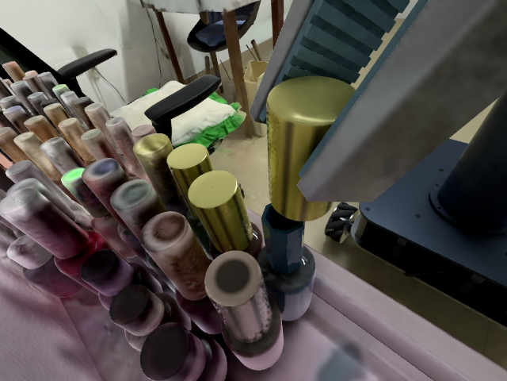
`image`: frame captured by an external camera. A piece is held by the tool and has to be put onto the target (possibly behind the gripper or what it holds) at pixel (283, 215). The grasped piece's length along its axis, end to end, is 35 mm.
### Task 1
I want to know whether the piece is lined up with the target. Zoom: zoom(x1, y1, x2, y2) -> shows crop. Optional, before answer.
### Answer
zoom(190, 60, 410, 280)
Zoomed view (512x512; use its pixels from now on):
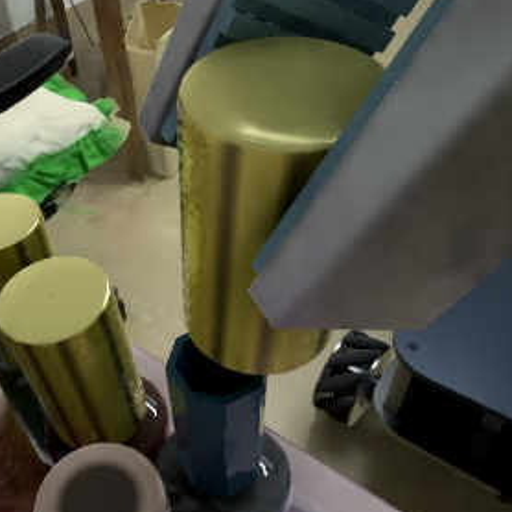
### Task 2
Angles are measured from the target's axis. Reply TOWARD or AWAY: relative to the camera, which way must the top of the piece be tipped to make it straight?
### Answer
AWAY
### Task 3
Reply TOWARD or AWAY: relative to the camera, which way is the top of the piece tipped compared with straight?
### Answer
TOWARD
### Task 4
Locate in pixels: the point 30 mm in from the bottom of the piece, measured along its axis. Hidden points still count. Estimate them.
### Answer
(280, 131)
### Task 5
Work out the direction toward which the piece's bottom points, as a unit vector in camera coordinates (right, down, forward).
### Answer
[0.07, 0.63, 0.77]
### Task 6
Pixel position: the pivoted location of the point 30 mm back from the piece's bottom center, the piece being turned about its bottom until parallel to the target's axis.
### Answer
(265, 120)
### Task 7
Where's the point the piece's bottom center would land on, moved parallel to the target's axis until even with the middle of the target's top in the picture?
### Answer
(254, 359)
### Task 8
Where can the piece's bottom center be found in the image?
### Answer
(256, 313)
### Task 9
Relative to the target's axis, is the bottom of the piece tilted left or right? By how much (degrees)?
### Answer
Left, 3 deg
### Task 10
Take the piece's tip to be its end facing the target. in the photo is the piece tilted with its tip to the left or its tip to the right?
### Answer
left
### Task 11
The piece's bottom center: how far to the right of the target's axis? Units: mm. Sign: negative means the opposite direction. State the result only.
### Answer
5.9
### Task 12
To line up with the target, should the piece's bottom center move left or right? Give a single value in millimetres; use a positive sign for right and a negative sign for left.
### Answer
-5.9
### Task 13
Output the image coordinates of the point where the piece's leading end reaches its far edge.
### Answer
(255, 260)
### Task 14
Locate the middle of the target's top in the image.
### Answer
(217, 361)
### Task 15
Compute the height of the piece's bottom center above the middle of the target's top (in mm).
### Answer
10.6 mm
